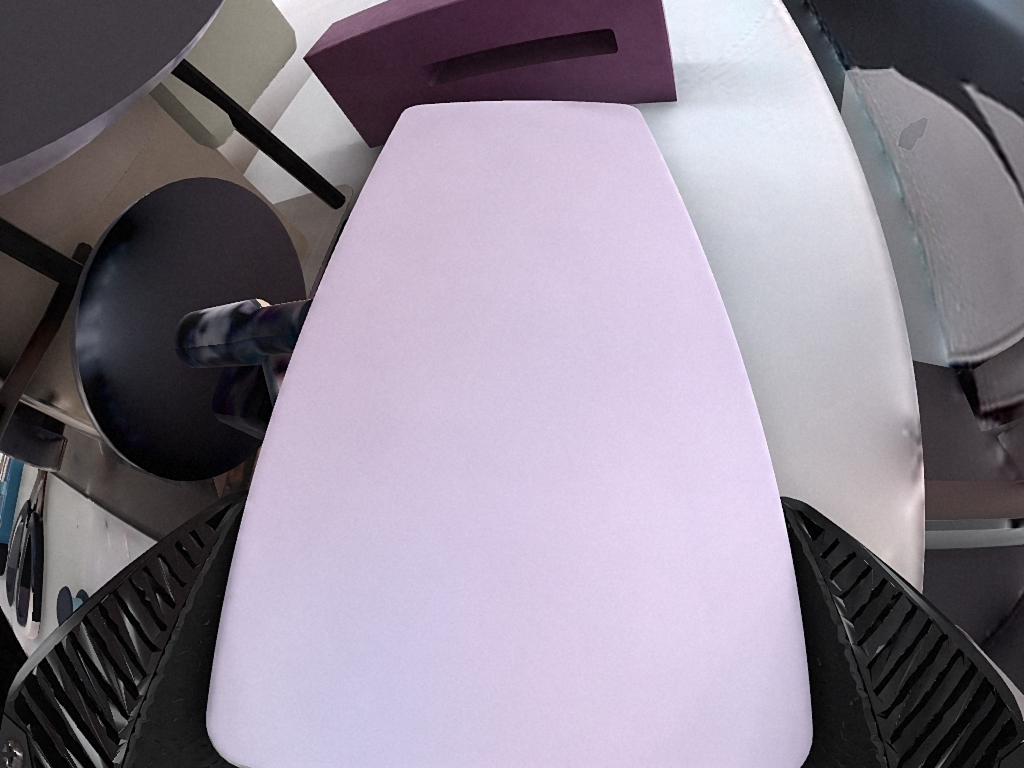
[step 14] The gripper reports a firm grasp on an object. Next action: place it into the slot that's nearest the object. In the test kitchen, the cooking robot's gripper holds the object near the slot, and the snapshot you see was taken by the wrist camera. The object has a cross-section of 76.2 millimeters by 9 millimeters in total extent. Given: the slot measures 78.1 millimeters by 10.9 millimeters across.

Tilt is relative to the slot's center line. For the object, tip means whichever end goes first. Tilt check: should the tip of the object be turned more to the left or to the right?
right
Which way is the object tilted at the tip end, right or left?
Left
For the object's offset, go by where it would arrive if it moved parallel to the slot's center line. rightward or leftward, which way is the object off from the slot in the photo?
rightward
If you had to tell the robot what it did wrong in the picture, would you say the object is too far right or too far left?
I'd say it's too far right.
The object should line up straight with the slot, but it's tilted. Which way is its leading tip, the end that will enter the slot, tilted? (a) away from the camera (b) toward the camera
a
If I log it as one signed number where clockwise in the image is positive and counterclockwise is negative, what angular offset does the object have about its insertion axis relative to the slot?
16°
